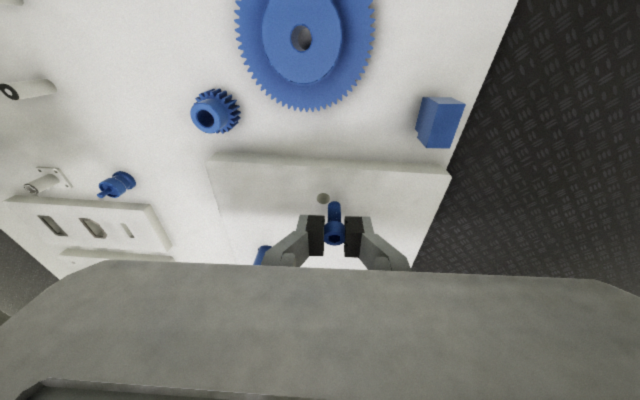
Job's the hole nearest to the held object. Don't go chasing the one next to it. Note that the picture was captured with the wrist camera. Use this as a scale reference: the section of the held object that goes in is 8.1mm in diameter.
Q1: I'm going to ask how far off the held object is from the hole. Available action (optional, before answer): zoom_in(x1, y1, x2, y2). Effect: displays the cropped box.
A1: zoom_in(280, 170, 380, 270)
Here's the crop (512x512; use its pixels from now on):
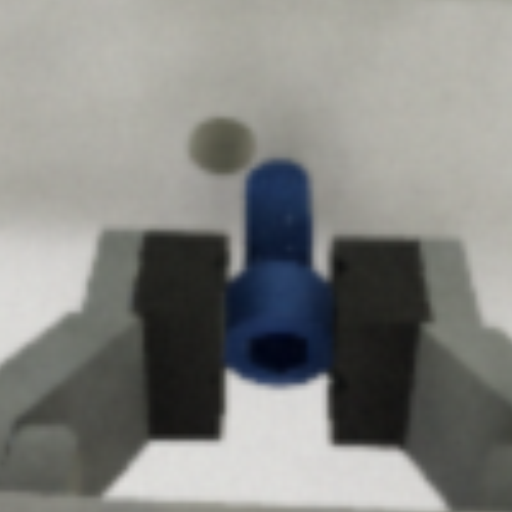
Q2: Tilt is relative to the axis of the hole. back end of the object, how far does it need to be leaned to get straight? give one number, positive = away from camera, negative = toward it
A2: -5°
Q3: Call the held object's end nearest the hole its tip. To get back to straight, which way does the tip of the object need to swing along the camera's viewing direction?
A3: Away from the camera
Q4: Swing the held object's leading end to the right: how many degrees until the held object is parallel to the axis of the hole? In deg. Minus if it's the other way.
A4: +1
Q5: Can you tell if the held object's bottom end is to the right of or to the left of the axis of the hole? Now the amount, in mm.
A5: 7.4 mm right
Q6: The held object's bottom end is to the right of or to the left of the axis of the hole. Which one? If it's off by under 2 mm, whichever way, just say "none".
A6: Right
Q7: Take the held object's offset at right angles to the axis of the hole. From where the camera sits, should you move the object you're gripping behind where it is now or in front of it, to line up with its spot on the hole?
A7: In front
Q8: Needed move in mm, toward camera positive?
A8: 1.4 mm
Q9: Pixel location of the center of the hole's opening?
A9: [222, 147]
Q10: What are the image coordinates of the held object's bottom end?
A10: [277, 180]
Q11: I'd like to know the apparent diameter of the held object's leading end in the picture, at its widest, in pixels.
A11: 65
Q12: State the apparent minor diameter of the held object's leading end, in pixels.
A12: 48
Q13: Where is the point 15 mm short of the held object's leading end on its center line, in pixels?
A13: [278, 266]
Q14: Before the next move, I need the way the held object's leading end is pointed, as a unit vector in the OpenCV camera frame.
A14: [0.05, -0.65, 0.76]
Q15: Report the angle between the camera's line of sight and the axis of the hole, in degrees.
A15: 36
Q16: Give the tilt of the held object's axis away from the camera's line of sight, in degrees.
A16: 42
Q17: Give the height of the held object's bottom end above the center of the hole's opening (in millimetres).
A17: 4.8
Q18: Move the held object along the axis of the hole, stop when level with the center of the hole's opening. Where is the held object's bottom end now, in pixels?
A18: [278, 158]
